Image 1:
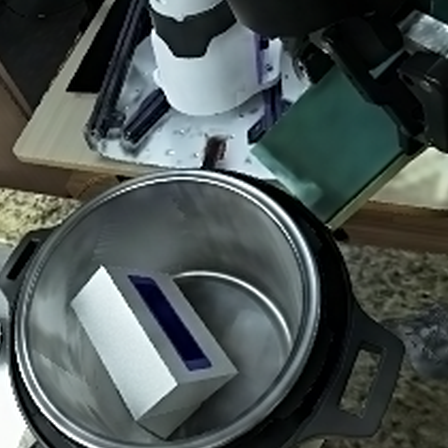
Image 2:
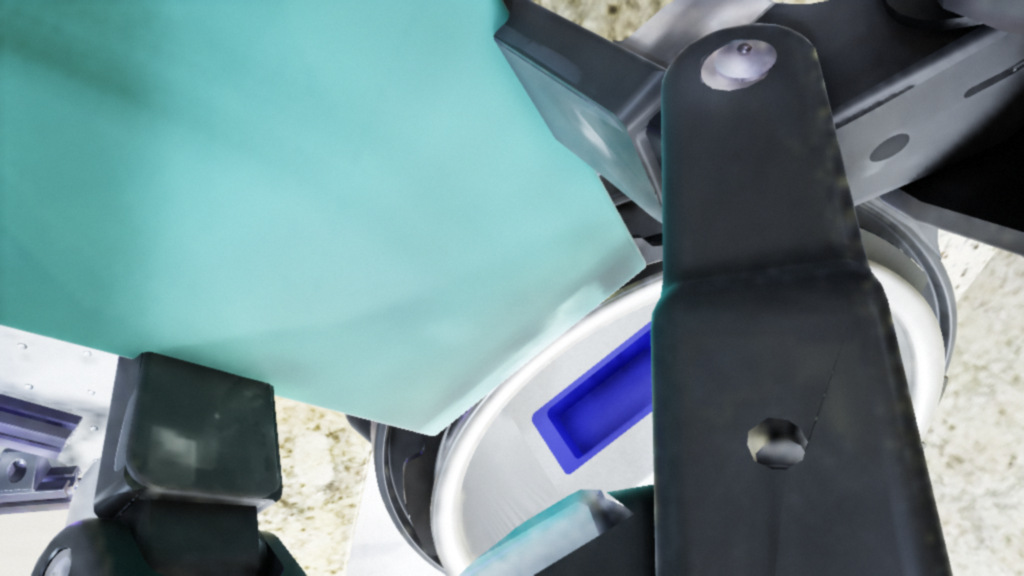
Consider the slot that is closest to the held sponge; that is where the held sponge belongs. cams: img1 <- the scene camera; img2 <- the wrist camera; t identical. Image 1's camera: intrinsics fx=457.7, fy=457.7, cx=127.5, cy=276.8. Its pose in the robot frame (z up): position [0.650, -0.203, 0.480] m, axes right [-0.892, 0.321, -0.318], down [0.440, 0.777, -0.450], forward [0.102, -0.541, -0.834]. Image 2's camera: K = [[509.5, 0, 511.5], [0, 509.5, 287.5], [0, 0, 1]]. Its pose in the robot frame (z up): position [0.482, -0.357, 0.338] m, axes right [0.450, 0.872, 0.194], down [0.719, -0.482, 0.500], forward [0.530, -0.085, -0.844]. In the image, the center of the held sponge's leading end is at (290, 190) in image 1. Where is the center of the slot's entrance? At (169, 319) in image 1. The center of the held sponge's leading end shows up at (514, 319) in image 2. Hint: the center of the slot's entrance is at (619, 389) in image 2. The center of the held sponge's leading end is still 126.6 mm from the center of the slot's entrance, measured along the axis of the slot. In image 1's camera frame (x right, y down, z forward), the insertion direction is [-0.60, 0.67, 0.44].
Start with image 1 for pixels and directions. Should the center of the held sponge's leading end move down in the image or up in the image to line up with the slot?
down
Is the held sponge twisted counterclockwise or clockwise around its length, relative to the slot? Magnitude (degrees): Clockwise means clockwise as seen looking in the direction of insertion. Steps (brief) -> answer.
Across its leading end, its midline runs from (255, 157) to (329, 227)
Matched to the slot, that would run from (255, 157) to (329, 228)
So it's rolled about 1° clockwise
Final answer: 1 degree clockwise
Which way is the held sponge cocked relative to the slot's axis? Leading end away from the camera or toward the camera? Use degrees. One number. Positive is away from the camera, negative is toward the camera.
-4
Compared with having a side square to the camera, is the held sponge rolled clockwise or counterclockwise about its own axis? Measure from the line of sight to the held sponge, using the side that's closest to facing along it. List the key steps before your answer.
Across its leading end, its midline runs from (255, 157) to (329, 227)
Square to the camera, that would run from (250, 152) to (331, 229)
So it's rolled about 25° clockwise
Final answer: clockwise
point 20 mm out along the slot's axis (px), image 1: (186, 303)
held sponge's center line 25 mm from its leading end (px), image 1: (320, 160)
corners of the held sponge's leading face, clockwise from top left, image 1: (248, 151), (262, 163), (334, 232), (323, 223)
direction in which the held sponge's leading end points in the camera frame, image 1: [-0.63, 0.68, 0.37]
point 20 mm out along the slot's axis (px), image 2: (610, 381)
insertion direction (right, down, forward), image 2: [0.38, 0.35, 0.86]
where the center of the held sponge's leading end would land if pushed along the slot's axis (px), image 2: (612, 396)
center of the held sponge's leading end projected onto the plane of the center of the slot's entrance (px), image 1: (165, 315)
